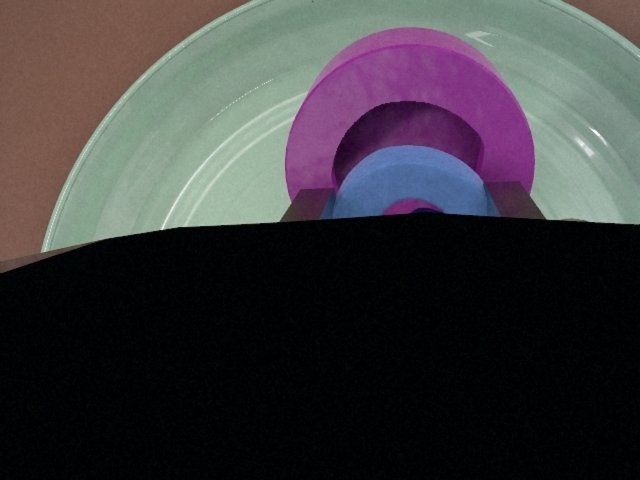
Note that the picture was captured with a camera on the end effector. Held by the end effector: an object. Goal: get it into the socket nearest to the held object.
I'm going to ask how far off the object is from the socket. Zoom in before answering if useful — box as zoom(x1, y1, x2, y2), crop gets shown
zoom(210, 20, 510, 320)
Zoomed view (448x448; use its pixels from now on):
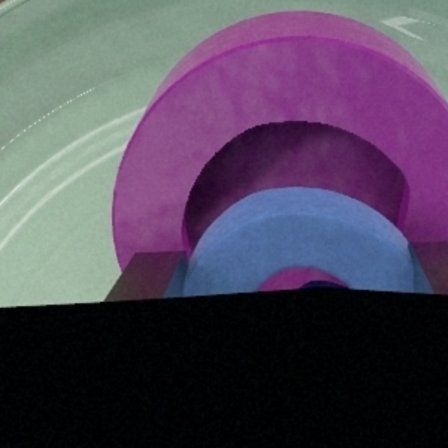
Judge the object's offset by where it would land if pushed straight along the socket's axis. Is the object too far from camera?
Yes
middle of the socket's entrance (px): [295, 226]
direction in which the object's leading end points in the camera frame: [0.10, -0.39, 0.92]
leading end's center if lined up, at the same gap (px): [295, 249]
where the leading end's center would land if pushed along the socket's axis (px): [296, 264]
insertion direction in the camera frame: [0.10, -0.39, 0.91]
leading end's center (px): [297, 290]
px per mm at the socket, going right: 6.9
